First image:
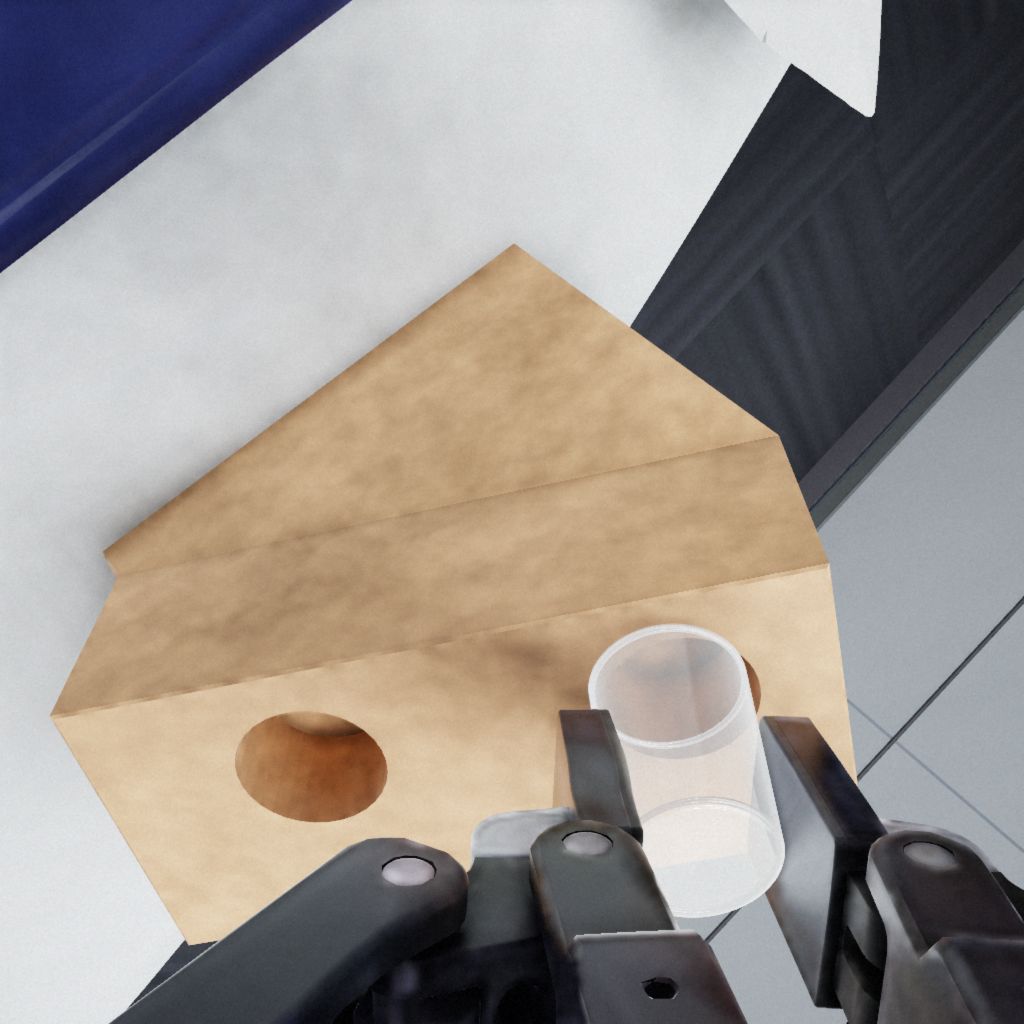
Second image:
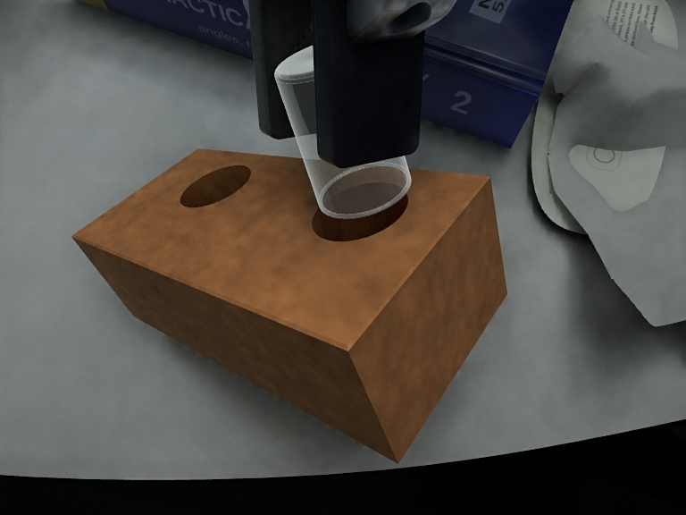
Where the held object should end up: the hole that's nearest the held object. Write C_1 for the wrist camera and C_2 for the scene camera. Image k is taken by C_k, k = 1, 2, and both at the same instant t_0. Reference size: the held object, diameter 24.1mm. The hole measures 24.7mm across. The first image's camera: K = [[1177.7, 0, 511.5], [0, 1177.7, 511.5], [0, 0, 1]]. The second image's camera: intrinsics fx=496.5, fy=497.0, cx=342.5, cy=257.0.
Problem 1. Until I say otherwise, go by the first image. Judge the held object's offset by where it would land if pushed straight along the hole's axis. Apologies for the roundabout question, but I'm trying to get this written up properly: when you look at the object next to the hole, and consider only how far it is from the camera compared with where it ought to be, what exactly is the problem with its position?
It's too close to the camera

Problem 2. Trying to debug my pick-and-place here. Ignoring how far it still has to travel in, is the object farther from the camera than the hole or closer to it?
Closer

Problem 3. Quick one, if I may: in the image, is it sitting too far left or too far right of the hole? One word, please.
left

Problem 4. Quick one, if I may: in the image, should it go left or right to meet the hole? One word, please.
right

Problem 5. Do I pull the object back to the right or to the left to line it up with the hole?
right
